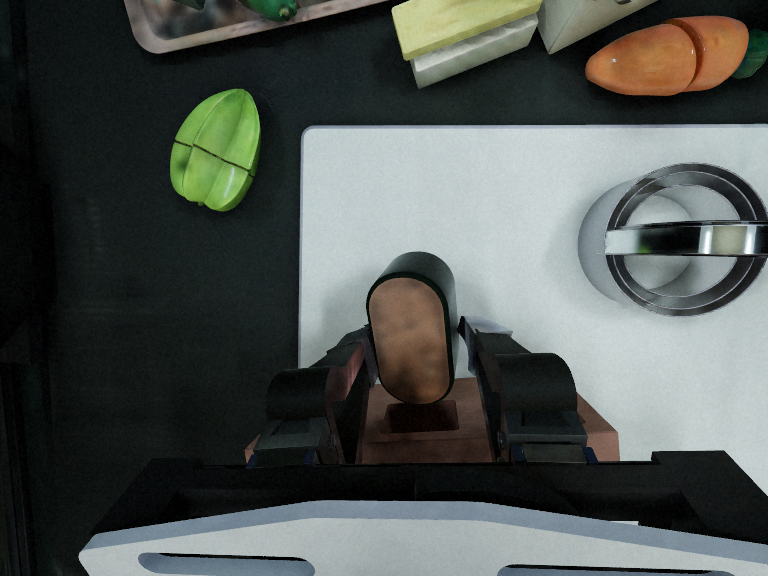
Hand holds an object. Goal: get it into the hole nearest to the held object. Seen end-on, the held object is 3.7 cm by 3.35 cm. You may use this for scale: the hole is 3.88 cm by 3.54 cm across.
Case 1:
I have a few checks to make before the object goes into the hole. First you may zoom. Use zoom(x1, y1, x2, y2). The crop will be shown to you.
zoom(350, 240, 610, 500)
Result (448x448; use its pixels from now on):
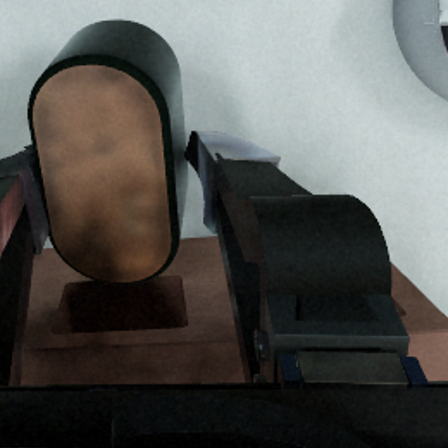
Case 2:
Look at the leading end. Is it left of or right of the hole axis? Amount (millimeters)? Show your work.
Leading end at (126, 251), hole at (120, 302)
Gap along the axis ≈ 16.0 mm
Pushed straight in, it lands at (132, 301)
Its miss has a component of 12.2 px right
Scale that way ≈ 3.27 px/mm
Offset = 12.2 / 3.27 = 3.7 mm
Answer: Right, 3.7 mm
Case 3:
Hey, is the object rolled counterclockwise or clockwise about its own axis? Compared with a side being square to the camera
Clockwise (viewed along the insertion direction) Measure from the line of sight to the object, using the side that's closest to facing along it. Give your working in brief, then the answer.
Across its leading end, its midline runs from (101, 249) to (152, 252)
Square to the camera, that would run from (101, 253) to (152, 248)
So it's rolled about 14° clockwise
Answer: Clockwise
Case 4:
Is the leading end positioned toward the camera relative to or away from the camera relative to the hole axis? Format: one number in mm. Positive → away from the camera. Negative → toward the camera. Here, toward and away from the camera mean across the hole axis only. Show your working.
Leading end at (126, 251), hole at (120, 302)
Gap along the axis ≈ 16.0 mm
Pushed straight in, it lands at (132, 301)
Its miss has a component of 0.1 px toward the camera
Scale that way ≈ 1.45 px/mm
Offset = 0.1 / 1.45 = 0.1 mm
Answer: -0.1
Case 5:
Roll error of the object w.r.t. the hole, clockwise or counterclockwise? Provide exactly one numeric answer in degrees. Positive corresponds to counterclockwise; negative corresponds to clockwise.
-10
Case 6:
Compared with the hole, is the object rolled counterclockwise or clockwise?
Clockwise
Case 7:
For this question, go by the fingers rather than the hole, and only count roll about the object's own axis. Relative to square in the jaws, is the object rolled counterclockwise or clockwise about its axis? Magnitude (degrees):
Clockwise, 10°
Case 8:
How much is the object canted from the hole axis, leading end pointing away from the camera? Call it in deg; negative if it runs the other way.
+16
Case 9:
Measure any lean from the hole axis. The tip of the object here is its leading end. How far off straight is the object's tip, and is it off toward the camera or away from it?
16°, away from the camera
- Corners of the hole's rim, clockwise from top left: (65, 282), (181, 275), (188, 327), (49, 334)
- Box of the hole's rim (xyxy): [49, 275, 188, 334]
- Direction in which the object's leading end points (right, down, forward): [0.14, 0.93, 0.35]
